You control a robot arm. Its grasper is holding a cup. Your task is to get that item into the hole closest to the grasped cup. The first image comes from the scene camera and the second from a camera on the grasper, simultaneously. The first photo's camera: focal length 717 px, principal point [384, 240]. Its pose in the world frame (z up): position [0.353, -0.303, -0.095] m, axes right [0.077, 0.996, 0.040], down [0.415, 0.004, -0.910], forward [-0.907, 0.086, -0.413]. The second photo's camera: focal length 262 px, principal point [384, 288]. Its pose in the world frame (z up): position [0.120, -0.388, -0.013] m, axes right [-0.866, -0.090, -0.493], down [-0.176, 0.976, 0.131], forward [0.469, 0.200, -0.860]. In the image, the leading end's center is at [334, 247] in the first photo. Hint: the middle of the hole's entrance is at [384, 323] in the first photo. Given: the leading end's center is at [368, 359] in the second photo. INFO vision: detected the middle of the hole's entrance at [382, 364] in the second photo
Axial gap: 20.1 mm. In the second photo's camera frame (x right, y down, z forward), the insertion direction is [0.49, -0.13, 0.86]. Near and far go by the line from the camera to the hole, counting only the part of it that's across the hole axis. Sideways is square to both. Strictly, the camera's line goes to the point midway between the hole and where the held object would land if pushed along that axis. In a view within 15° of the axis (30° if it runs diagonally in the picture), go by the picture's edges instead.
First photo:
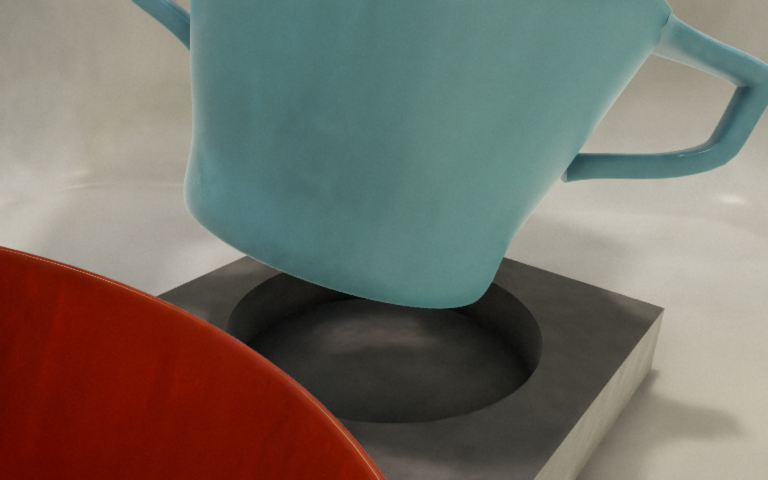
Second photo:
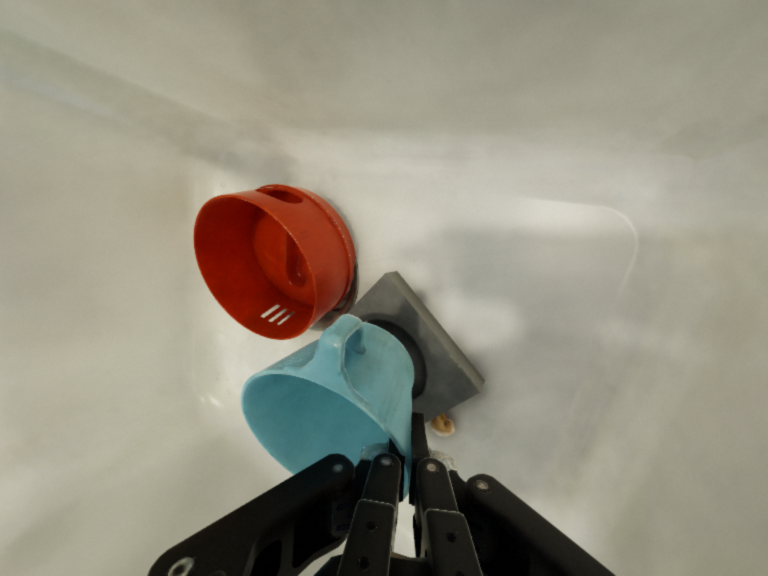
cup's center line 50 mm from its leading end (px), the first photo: [408, 25]
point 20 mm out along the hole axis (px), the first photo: [388, 246]
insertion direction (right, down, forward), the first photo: [-0.04, 0.91, 0.41]
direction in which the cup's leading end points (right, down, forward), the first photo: [-0.32, 0.92, 0.21]
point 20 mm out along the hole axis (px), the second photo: [368, 375]
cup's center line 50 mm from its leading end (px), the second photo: [333, 419]
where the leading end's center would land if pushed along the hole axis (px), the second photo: [382, 350]
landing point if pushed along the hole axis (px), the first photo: [333, 325]

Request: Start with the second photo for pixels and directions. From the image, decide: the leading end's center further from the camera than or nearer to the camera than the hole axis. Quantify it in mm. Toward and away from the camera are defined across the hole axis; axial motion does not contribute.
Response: nearer, 8.2 mm

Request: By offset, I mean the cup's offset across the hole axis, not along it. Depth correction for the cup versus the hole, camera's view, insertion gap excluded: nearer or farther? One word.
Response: farther

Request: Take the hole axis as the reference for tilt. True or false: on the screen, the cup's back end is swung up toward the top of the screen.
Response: False

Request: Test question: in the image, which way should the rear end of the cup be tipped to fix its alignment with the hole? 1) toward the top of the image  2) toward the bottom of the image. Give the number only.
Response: 1

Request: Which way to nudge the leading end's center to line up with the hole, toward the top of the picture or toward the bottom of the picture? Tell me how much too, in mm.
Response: down, 9.0 mm

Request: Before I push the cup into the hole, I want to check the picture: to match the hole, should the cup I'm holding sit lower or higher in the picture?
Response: lower

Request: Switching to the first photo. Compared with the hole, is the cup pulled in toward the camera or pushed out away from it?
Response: Pulled in

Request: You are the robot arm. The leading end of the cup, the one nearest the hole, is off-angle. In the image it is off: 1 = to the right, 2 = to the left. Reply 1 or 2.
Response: 2
